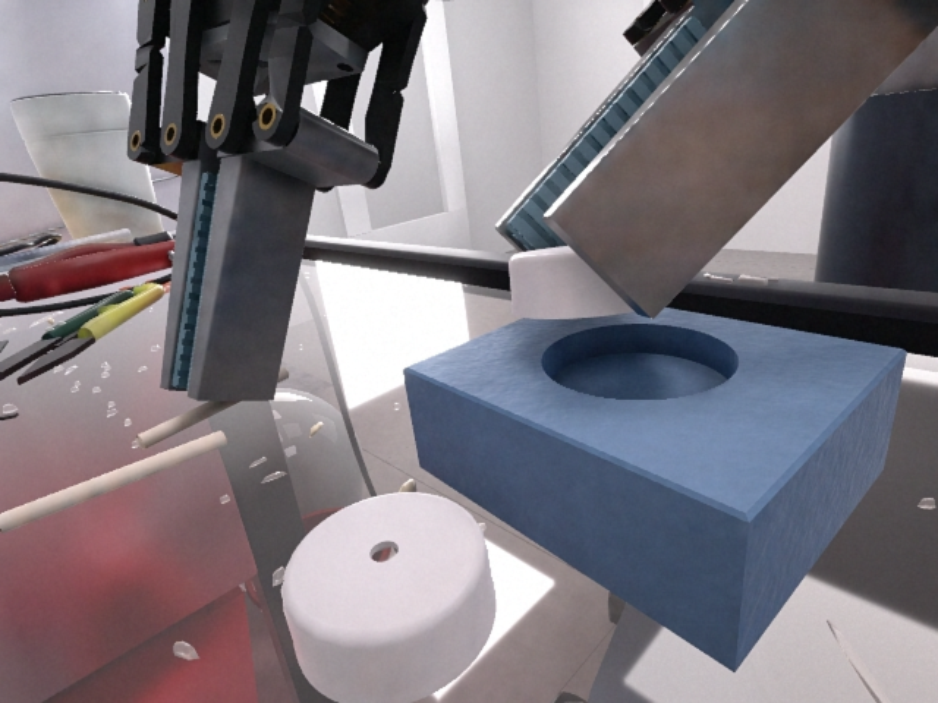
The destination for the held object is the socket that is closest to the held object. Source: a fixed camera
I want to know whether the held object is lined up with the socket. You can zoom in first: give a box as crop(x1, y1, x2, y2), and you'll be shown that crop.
crop(350, 50, 750, 450)
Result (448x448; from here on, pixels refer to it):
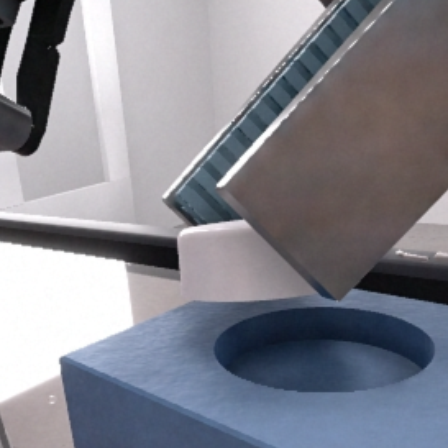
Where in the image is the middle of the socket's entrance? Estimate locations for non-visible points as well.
[318, 343]
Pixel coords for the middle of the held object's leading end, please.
[266, 285]
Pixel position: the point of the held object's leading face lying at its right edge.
[357, 278]
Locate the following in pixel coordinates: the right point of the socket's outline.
[433, 341]
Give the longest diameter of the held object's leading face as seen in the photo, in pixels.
177
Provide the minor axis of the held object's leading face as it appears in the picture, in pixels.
25
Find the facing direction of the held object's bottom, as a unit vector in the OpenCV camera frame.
[0.12, 0.97, 0.20]
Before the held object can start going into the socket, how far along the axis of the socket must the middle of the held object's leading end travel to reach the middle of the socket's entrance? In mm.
7.9 mm
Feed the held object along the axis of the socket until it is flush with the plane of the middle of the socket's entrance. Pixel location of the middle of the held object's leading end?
[268, 327]
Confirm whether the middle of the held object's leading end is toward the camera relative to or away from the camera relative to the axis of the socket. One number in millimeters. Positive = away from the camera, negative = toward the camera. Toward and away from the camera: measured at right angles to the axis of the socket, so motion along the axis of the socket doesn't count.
7.8
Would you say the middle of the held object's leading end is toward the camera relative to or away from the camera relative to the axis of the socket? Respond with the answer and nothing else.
away
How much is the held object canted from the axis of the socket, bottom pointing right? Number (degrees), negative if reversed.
2.3
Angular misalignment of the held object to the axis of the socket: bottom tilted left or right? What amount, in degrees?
2.3° right
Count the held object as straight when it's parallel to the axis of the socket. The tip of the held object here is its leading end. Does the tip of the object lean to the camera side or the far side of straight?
It leans to the camera side, by 10.1°.
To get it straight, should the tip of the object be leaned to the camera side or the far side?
Lean it 10.1° to the far side.
